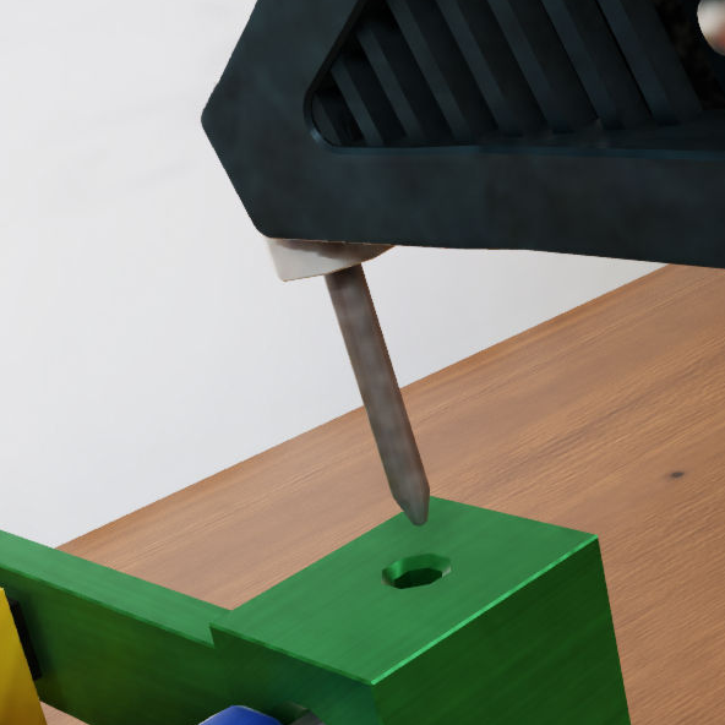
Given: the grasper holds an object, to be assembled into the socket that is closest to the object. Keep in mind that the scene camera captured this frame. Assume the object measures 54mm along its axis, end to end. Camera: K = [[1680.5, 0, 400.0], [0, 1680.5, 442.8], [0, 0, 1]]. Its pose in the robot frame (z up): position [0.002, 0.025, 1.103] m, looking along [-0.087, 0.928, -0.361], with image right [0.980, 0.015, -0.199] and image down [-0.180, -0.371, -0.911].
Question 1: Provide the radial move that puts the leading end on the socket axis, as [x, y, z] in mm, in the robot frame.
[-1.4, -2.5, 0.0]
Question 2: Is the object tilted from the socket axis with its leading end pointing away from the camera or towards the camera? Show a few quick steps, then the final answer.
Leading end at (420, 524)
30 mm back along its center line: (344, 276)
If it were straight, that would be at (366, 275)
The difference has a component of 6.2 px away from the camera
At about 2.44 px/mm, that's 6.2 / 2.44 = 2.5 mm
Its upper end leans asin(2.5 / 30) = 5° that way, so its leading end points towards the camera
So: towards
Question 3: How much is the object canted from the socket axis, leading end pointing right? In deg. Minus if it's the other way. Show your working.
Leading end at (420, 524)
30 mm back along its center line: (344, 276)
If it were straight, that would be at (366, 275)
The difference has a component of 22.2 px left
At about 9.2 px/mm, that's 22.2 / 9.2 = 2.4 mm
Its upper end leans asin(2.4 / 30) = 5° that way, so its leading end points right
So: 5
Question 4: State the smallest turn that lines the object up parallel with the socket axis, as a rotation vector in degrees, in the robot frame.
[4, 5, 0]
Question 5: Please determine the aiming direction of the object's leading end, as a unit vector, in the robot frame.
[0.09, -0.08, -0.99]
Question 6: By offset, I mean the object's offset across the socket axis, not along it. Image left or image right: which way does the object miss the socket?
Image right
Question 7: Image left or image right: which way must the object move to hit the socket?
Image left
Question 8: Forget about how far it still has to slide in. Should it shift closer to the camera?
Yes
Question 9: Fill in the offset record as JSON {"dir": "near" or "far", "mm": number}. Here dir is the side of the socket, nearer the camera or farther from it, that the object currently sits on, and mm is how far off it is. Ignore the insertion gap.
{"dir": "far", "mm": 2.4}
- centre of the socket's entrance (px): (416, 570)
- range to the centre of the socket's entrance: 19.2 cm
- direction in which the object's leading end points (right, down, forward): [0.28, 0.92, 0.28]
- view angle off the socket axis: 64 degrees
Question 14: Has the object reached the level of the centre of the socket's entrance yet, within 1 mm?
no
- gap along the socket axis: 4.5 mm
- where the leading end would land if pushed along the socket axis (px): (428, 559)
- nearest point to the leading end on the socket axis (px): (408, 535)
